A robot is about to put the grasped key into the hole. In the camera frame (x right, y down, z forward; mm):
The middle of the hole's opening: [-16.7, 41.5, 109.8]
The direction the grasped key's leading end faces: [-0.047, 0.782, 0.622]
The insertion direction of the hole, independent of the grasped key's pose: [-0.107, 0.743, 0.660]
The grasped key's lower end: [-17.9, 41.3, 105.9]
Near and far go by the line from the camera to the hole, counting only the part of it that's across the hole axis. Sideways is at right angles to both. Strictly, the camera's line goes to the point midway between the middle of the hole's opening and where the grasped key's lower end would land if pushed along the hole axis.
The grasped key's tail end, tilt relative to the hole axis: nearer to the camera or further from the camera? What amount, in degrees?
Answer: Further, 4°

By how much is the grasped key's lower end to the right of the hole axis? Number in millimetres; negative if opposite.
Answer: -1.8

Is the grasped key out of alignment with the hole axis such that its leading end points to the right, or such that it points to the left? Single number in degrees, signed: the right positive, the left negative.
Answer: 3

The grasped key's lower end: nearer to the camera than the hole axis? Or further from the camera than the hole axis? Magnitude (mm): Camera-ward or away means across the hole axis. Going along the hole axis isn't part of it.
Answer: Nearer, 2.6 mm
